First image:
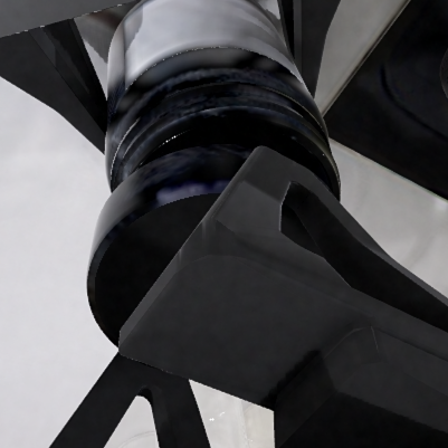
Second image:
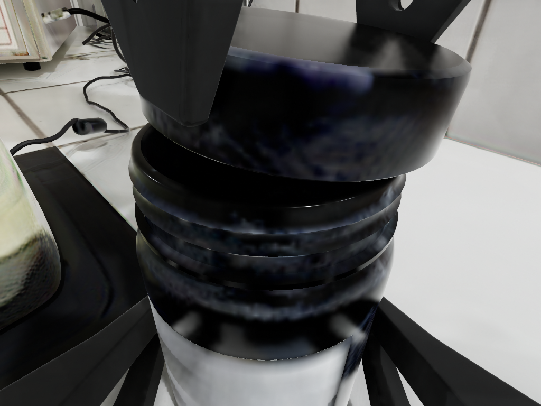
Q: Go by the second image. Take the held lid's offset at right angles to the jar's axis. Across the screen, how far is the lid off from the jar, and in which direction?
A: 5 mm to the right

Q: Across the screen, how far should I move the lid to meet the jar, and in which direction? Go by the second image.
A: 5 mm to the left

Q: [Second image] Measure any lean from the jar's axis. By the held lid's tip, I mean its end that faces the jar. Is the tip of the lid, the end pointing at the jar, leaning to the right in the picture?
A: No

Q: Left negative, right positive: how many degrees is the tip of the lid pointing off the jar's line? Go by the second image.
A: -5.6°

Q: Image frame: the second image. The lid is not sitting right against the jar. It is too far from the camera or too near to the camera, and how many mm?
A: Too far from the camera, by 7 mm.

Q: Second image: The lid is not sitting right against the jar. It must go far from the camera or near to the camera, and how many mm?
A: Near to the camera, by 7 mm.
